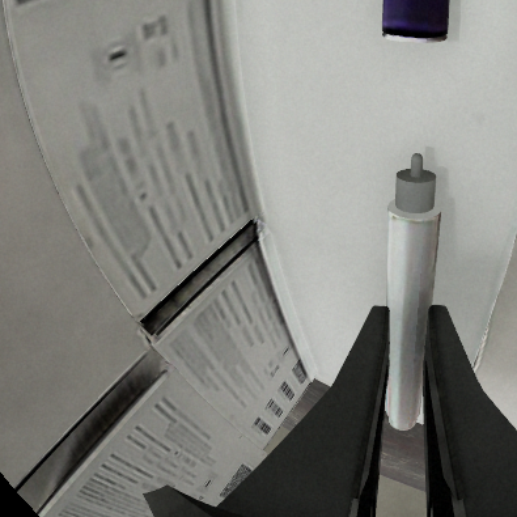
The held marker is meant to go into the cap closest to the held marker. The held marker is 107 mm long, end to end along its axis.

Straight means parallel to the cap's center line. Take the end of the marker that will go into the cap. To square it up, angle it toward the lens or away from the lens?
Toward the lens
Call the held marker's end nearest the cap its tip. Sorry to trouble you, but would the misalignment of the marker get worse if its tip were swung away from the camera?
Yes
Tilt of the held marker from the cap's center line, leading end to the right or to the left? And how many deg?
right, 0.1 deg
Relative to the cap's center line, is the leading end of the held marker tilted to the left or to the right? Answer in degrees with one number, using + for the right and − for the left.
0.1
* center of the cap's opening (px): (414, 35)
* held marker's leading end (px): (417, 153)
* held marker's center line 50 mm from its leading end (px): (408, 320)
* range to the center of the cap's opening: 7.3 cm
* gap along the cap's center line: 2.65 cm
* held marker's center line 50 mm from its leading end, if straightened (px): (409, 292)
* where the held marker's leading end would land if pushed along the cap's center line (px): (423, 36)
